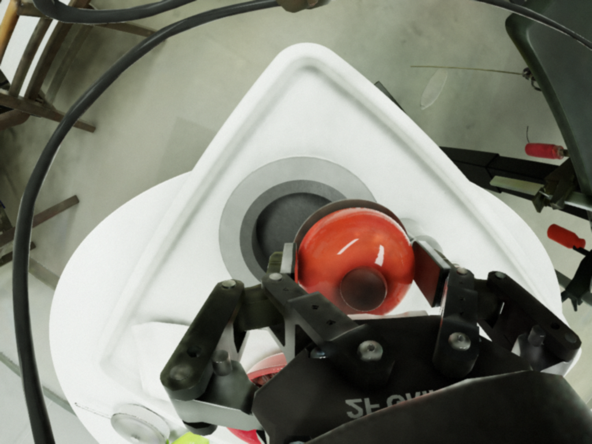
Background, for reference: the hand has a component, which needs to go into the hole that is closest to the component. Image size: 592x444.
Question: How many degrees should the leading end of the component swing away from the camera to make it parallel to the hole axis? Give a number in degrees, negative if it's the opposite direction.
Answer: 1

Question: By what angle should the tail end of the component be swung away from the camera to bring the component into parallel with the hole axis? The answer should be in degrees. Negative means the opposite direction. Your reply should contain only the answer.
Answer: -1

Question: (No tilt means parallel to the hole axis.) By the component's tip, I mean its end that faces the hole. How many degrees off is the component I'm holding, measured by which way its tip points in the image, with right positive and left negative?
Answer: 2°

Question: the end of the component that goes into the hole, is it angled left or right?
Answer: right

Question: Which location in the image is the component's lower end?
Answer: (351, 256)

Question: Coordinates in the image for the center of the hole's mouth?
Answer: (301, 242)

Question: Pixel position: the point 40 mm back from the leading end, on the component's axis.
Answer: (364, 290)

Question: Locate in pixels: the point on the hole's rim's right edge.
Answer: (350, 229)

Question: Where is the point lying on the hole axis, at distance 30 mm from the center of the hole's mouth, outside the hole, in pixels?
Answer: (302, 258)

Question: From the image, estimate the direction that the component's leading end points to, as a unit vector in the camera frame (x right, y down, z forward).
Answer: [0.02, -0.30, 0.95]

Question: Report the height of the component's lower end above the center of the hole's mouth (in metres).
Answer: 0.043 m

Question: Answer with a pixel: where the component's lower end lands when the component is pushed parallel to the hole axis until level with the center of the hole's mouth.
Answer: (341, 233)
